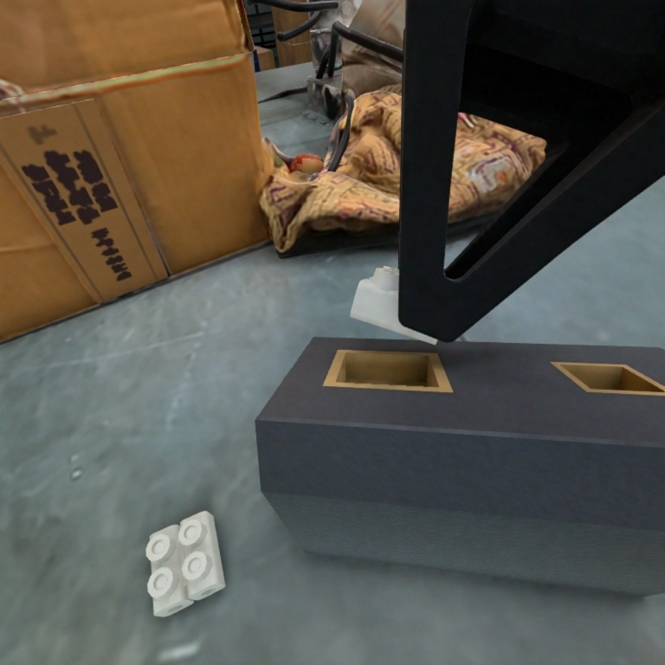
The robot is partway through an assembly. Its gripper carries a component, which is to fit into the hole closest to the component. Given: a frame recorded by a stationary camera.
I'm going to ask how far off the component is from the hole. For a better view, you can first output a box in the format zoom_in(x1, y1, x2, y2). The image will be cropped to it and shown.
zoom_in(310, 230, 520, 440)
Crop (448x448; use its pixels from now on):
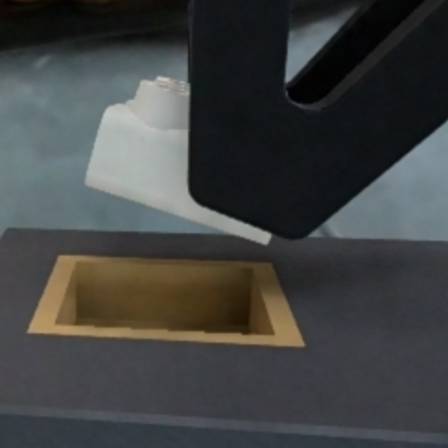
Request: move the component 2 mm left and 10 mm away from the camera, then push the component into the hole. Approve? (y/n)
No. That move goes the wrong way. Swing the component's back end 15 degrees left, pivoting on its leading end. Roll it 10 degrees counterclockwise, as seen from its back end. Move the component 2 mm left and 10 mm towards the camera. Then push it straight in.
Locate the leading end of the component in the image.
(183, 201)
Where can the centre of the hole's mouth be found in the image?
(162, 293)
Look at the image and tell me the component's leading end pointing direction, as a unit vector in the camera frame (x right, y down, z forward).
[-0.24, 0.92, 0.30]
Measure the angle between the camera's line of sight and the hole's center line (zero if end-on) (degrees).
68 degrees
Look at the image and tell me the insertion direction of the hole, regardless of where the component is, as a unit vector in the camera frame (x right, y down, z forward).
[0.01, 0.96, 0.28]
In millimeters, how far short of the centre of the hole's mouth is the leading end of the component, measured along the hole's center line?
9 mm
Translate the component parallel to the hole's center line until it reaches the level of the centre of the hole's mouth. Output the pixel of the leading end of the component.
(181, 267)
